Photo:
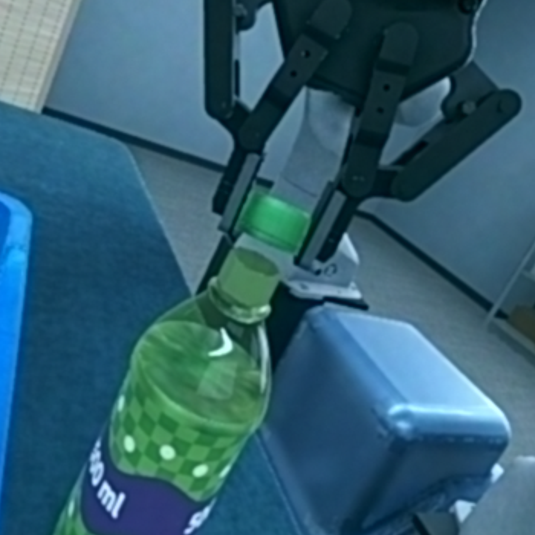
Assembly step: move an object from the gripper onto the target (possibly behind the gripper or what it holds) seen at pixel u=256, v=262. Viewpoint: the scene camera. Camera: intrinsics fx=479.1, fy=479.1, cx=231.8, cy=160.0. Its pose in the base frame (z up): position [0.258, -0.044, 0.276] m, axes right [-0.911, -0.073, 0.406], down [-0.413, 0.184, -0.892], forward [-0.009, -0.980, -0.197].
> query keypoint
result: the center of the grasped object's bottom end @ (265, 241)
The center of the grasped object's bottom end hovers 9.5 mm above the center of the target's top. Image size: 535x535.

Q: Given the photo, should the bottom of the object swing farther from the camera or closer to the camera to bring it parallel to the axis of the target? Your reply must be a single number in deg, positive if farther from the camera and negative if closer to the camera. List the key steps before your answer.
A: If it were straight, the object would be seen about 72° from end-on
It's seen about 87° from end-on
Its rear end leans 87 - 72 = 15° farther from the camera, so its bottom points closer to the camera
Final answer: 15

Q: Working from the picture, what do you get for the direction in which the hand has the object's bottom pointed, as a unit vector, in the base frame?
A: [0.01, 0.26, -0.96]

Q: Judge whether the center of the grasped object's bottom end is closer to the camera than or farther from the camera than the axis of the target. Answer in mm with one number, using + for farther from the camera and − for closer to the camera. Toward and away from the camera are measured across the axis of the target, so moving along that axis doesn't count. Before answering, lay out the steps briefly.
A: Bottom at (265, 241), target at (256, 262)
Gap along the axis ≈ 9.5 mm
Pushed straight on, it lands at (256, 259)
Its miss has a component of 2.3 px farther from the camera
Scale that way ≈ 0.81 px/mm
Offset = 2.3 / 0.81 = 2.8 mm
Final answer: 2.8

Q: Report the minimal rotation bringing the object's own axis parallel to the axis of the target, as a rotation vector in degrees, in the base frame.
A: [-15, 0, 0]

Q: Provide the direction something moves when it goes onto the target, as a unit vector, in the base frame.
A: [0.00, 0.00, -1.00]
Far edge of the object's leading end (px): (266, 239)
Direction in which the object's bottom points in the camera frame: [-0.42, 0.91, -0.07]
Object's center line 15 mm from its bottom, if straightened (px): (279, 211)
